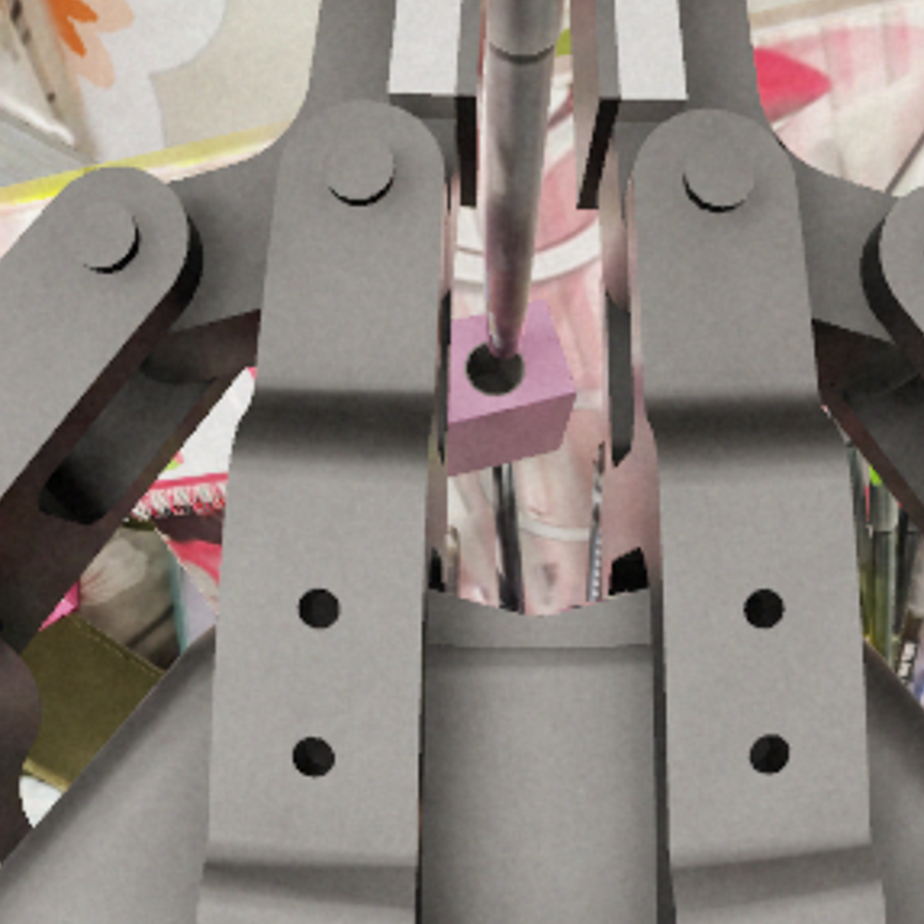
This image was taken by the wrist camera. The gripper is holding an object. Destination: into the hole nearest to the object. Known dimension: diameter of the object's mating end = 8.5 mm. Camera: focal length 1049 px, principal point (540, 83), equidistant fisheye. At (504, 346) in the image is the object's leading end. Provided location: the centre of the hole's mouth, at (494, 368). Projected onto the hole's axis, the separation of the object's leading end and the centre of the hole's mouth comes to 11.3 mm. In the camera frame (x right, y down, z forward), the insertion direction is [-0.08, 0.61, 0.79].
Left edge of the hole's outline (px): (466, 364)
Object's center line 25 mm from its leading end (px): (506, 305)
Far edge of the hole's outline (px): (497, 342)
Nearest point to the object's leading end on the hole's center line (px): (497, 349)
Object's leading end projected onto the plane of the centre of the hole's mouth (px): (501, 365)

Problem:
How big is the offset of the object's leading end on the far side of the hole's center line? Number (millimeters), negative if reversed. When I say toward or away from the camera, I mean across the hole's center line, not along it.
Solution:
1.0

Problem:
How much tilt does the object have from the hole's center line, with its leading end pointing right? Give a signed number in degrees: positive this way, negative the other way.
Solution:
1.3

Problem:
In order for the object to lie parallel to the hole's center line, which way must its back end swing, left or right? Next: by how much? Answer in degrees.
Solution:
1.3° right

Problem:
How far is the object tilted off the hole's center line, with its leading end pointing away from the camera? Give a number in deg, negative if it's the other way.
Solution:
4.4
